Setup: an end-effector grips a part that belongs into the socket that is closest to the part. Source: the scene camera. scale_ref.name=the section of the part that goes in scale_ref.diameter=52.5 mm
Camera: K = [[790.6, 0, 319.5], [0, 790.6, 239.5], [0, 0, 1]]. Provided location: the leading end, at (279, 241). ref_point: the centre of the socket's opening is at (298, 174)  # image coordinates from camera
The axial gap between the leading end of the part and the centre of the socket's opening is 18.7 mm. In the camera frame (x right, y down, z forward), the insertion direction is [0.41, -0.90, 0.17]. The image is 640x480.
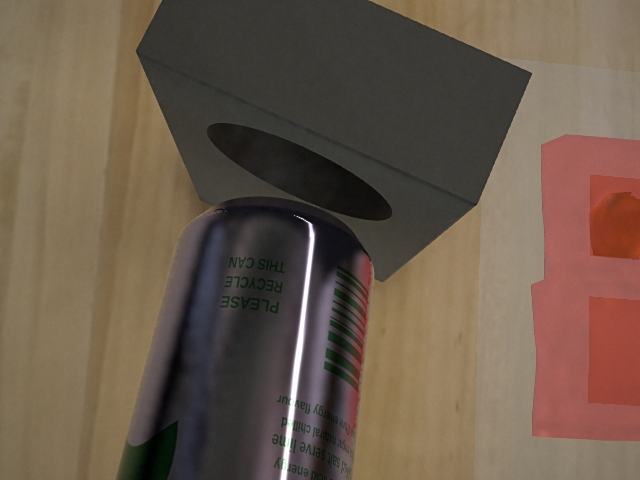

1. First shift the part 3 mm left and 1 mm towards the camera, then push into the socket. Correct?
No. Tilt the part's tail end 12° left and 22° away from the camera, pivoting on its leading end. Then make that move, and guide it straight in.

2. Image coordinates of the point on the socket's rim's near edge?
(309, 149)

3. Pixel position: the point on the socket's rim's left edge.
(206, 131)

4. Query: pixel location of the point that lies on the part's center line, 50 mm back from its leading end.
(246, 423)

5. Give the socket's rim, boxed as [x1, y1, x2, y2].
[207, 123, 391, 220]

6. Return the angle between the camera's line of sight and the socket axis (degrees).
76°

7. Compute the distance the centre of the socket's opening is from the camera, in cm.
21.5 cm

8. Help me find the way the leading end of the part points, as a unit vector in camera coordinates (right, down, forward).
[0.13, -0.85, 0.51]

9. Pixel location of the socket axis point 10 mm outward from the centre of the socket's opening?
(283, 207)

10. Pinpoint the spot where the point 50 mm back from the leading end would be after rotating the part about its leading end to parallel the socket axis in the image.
(197, 416)

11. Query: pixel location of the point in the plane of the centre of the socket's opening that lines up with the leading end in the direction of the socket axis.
(307, 180)

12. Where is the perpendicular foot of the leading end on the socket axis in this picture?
(269, 237)
